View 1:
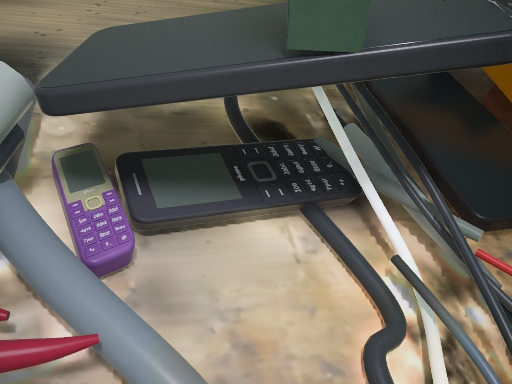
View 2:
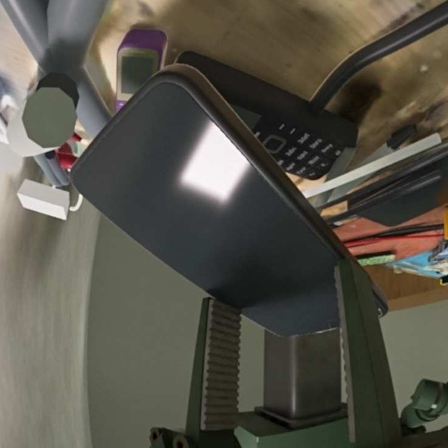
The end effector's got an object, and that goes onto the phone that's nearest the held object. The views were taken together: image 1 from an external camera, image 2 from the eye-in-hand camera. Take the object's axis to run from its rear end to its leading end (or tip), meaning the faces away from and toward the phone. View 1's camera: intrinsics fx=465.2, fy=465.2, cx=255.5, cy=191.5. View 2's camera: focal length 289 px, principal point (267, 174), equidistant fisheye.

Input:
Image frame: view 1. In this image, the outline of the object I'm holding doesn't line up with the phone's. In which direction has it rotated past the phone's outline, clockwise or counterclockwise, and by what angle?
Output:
Clockwise, 22°.
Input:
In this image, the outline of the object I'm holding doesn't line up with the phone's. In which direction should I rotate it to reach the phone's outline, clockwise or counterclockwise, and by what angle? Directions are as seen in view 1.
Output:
Counterclockwise, 22°.
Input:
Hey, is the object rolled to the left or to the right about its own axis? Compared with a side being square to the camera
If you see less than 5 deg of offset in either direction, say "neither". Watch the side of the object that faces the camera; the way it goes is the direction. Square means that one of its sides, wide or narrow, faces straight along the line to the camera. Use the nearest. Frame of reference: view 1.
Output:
neither
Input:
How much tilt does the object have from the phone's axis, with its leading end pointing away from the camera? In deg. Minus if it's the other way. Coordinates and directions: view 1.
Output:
-7
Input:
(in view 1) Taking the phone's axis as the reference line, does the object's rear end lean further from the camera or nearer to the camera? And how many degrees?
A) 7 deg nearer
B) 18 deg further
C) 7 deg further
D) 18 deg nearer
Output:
C
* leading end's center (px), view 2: (253, 251)
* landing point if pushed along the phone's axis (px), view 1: (245, 174)
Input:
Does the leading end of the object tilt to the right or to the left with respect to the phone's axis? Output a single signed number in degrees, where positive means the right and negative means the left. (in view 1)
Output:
19
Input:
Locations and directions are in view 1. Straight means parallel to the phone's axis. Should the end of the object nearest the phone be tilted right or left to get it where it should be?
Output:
left
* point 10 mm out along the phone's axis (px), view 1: (241, 156)
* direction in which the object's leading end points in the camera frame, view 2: [0.11, -0.62, 0.78]
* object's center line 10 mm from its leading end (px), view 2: (250, 269)
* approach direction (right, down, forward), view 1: [-0.18, 0.72, 0.67]
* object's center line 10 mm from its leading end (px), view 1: (268, 28)
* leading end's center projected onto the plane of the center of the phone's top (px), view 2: (258, 141)
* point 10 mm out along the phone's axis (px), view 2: (253, 152)
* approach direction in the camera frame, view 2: [0.01, -0.85, 0.53]
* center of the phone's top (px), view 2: (254, 137)
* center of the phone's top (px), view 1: (238, 172)
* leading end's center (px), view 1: (271, 54)
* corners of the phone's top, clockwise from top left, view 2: (173, 73), (353, 147), (307, 181), (152, 130)
